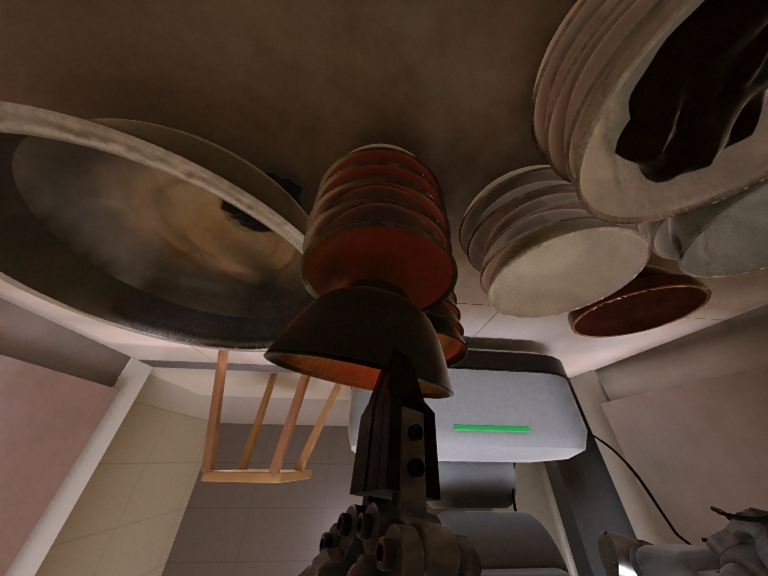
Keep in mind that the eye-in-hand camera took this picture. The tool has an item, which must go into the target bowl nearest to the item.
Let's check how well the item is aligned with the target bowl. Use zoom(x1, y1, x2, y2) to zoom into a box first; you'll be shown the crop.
zoom(240, 170, 510, 440)
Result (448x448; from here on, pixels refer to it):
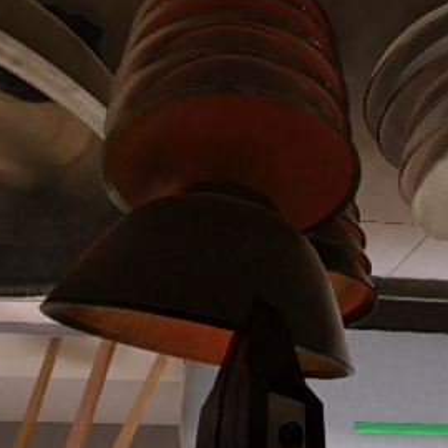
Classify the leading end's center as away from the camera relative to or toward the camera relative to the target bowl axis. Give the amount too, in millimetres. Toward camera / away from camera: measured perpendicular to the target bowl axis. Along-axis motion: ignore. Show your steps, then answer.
Leading end at (230, 208), target bowl at (229, 189)
Gap along the axis ≈ 7.5 mm
Pushed straight in, it lands at (230, 196)
Its miss has a component of 6.7 px away from the camera
Scale that way ≈ 1.2 px/mm
Offset = 6.7 / 1.2 = 5.6 mm
Answer: away, 5.6 mm
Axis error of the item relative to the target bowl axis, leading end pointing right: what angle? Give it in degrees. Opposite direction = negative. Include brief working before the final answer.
Leading end at (230, 208)
50 mm back along its center line: (206, 310)
If it were straight, that would be at (227, 309)
The difference has a component of 20.9 px left
At about 2.39 px/mm, that's 20.9 / 2.39 = 8.7 mm
Its rear end leans asin(8.7 / 50) = 10° that way, so its leading end points right
Answer: +10
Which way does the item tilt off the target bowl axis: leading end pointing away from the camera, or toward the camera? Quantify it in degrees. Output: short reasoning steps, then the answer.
If it were straight, the item would be seen about 56° from end-on
It's seen about 63° from end-on
Its rear end leans 63 - 56 = 7° away from the camera, so its leading end points toward the camera
Answer: toward, 7°
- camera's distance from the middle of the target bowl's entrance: 19.3 cm
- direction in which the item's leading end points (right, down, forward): [0.19, -0.85, 0.49]
